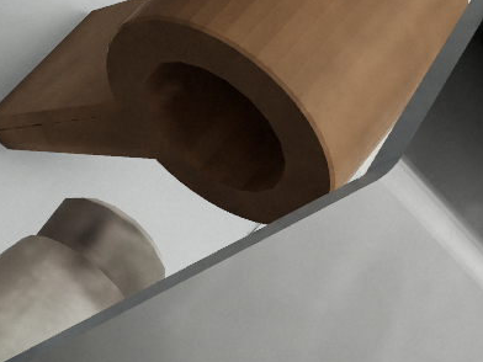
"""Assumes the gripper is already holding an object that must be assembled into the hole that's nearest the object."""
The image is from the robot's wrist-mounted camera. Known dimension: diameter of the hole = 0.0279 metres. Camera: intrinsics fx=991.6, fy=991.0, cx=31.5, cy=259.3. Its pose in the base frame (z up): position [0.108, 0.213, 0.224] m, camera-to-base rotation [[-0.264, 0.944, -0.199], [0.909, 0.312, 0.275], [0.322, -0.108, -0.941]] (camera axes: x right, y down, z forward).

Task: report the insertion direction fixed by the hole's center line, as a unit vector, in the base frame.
[-0.89, 0.45, 0.00]
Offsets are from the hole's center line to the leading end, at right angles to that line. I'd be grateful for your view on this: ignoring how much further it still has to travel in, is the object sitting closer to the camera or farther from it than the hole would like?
farther
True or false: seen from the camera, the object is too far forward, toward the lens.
False
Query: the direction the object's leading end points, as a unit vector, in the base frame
[-0.90, 0.43, -0.06]
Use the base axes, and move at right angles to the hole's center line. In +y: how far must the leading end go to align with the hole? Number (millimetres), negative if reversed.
-3
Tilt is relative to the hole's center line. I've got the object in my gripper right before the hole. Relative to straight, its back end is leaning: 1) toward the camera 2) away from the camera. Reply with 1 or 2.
1
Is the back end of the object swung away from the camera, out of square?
No
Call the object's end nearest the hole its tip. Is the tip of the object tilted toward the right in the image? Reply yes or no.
no
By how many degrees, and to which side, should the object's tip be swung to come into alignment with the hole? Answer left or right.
2 degrees, right
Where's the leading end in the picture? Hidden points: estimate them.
[117, 236]
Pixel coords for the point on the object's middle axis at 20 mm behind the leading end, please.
[47, 321]
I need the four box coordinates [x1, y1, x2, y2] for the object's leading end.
[68, 191, 169, 280]
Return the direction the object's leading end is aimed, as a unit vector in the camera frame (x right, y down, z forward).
[0.61, -0.71, 0.36]
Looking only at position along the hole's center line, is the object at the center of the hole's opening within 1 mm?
No
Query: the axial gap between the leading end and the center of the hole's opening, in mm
19 mm
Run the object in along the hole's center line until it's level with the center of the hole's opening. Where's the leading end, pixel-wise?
[183, 162]
